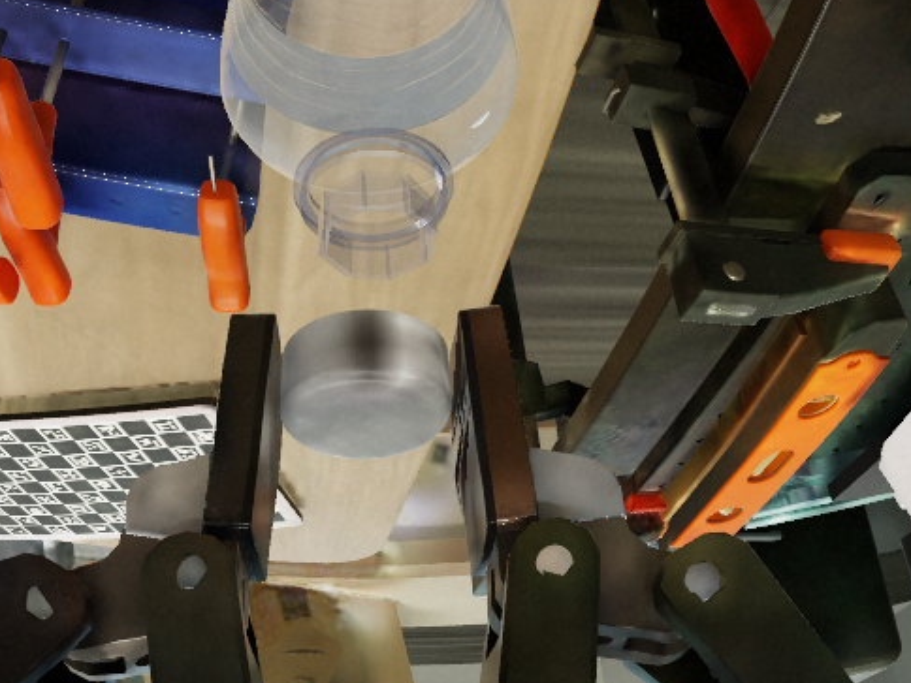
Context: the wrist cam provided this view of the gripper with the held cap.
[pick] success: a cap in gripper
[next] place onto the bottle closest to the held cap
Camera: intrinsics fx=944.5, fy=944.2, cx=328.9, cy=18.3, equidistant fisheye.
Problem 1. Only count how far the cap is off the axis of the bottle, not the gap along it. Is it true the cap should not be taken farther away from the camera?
No
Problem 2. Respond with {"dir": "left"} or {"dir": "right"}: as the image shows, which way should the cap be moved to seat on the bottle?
{"dir": "right"}
